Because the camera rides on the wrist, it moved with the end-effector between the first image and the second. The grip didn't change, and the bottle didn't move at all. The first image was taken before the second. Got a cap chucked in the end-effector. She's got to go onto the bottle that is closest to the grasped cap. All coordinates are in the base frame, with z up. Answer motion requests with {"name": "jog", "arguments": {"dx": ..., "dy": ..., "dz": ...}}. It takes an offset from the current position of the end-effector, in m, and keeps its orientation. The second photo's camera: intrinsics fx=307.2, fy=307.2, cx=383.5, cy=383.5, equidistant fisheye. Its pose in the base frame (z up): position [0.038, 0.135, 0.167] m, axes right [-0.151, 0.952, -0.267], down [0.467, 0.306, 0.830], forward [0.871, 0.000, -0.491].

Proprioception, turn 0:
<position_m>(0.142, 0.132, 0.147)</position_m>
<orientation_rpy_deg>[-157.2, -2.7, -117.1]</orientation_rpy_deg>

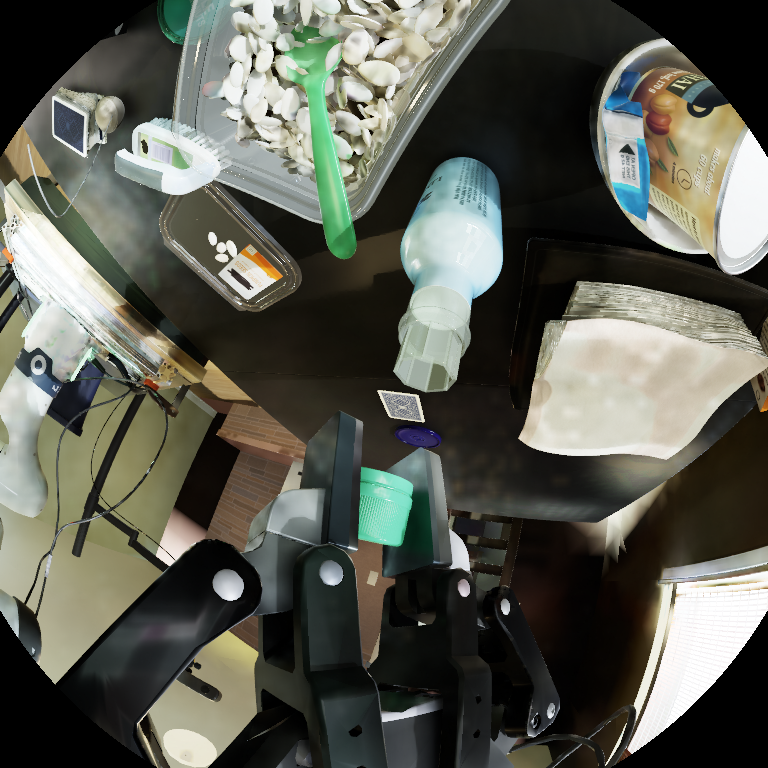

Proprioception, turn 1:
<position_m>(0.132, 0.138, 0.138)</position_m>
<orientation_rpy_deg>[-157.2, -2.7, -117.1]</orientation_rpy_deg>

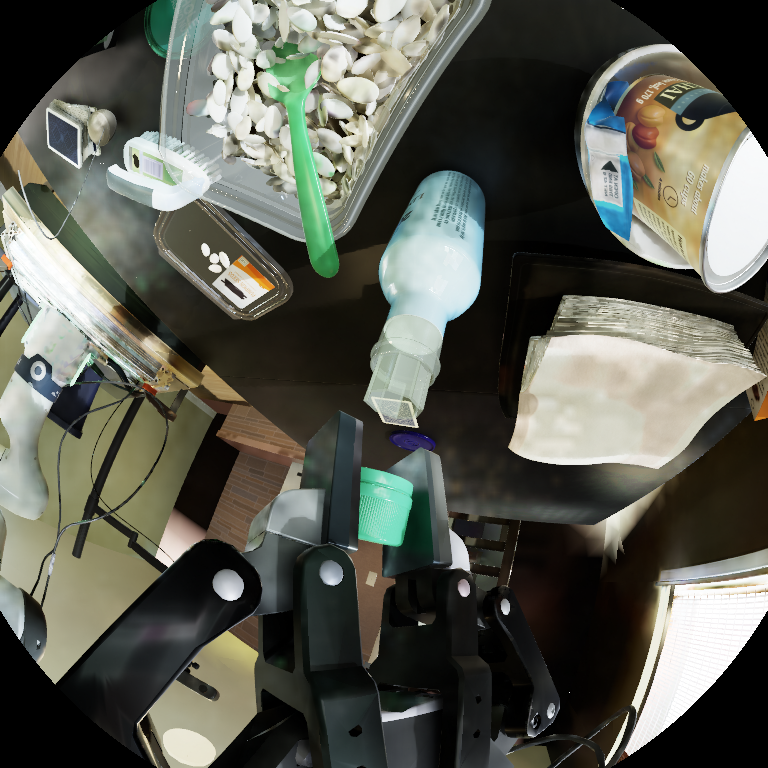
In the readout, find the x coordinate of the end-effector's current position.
0.132

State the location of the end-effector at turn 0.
(0.142, 0.132, 0.147)
